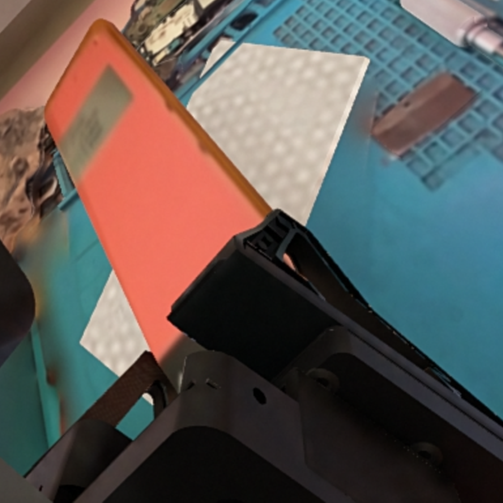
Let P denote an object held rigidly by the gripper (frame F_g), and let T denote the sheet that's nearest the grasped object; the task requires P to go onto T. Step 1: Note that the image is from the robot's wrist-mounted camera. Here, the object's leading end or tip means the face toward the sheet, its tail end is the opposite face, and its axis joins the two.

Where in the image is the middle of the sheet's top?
[213, 204]
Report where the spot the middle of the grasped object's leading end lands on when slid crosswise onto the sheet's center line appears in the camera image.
[143, 162]
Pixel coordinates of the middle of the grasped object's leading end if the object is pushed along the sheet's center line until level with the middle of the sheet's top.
[218, 226]
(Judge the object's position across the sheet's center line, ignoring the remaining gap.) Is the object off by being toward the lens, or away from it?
Toward the lens, 8.5 mm.
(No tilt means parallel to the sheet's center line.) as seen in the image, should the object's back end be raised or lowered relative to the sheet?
it should be raised.
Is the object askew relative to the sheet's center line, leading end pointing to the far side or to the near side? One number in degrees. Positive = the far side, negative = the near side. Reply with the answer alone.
5
